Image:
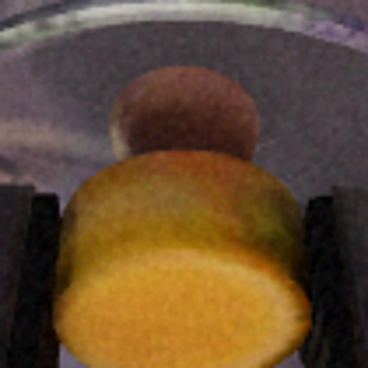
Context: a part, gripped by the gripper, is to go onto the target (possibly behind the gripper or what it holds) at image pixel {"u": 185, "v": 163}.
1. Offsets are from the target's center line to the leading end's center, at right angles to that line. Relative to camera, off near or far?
Near
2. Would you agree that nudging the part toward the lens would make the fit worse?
Yes
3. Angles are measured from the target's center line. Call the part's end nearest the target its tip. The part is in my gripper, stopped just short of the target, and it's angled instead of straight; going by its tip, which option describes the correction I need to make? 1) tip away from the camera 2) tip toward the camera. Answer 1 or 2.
1
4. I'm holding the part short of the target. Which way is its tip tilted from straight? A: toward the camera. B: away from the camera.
A
